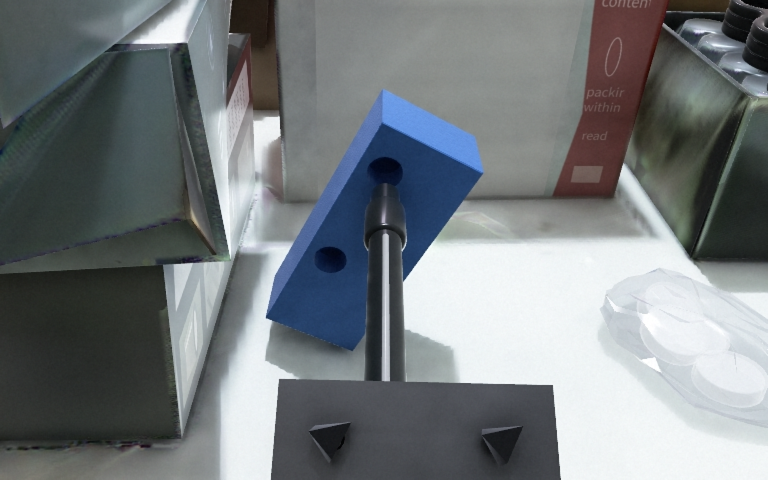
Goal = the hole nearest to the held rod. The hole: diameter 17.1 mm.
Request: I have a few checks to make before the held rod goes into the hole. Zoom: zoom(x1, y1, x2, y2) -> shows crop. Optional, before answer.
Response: zoom(320, 150, 450, 280)
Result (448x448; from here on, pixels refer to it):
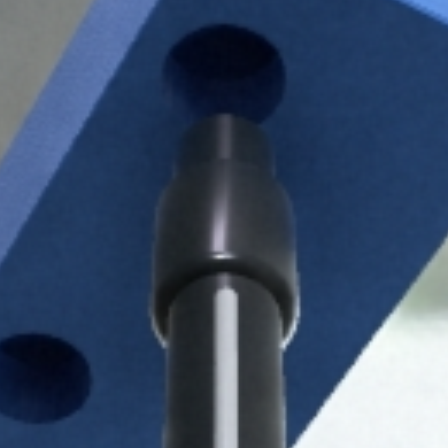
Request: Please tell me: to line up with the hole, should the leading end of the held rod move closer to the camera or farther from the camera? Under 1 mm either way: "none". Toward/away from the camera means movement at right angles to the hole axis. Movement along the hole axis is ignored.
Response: closer
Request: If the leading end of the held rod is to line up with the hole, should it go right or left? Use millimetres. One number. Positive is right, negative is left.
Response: 0
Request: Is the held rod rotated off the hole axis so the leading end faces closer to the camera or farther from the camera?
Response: farther
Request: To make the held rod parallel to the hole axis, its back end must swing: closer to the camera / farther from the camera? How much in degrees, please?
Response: farther, 2 degrees
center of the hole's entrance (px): (223, 80)
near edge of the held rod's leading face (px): (224, 109)
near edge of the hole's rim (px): (223, 24)
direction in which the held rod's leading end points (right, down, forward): [0.00, -0.56, 0.83]
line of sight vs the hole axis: 30 degrees
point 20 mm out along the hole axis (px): (223, 157)
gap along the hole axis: 9 mm
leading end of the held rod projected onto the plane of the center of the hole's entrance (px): (224, 120)
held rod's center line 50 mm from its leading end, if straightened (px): (224, 379)
